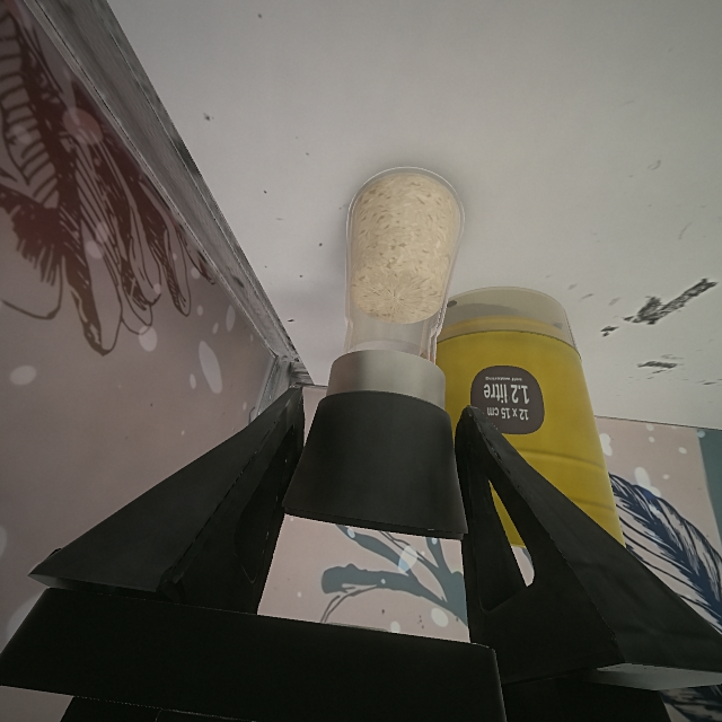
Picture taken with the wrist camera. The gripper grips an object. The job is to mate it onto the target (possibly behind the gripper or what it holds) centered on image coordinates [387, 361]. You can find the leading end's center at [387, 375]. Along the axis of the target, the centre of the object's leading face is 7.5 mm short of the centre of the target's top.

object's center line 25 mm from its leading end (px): [380, 435]
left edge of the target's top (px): [341, 355]
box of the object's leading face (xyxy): [331, 349, 445, 395]
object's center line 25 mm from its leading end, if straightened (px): [379, 435]

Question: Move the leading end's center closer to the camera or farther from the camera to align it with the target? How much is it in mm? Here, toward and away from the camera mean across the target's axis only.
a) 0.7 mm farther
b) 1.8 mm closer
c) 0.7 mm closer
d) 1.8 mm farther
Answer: d

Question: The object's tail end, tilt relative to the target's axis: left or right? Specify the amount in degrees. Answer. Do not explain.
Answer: 1 degree right

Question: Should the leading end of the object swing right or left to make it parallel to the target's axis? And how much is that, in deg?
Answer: 1 degree right
